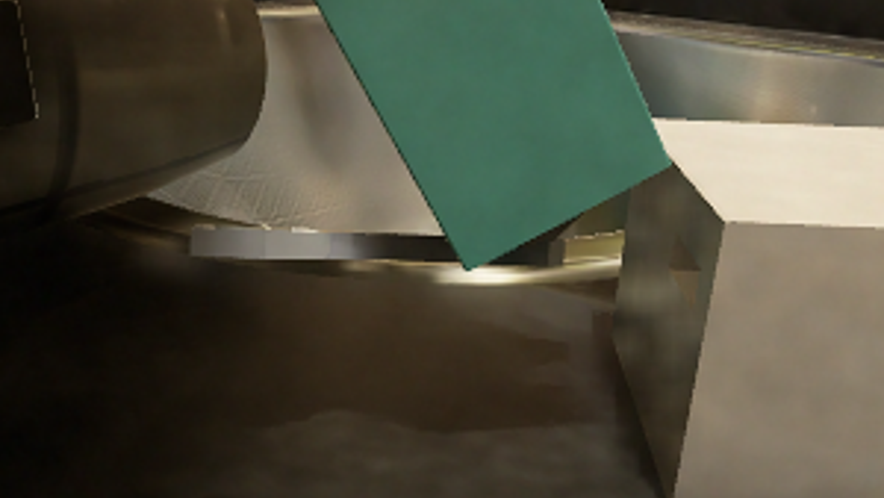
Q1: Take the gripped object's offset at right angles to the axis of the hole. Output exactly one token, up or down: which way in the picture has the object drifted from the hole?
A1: up
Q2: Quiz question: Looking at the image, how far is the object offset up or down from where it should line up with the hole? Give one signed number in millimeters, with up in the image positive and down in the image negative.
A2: +1 mm
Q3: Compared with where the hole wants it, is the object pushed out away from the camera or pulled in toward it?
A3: Pushed out
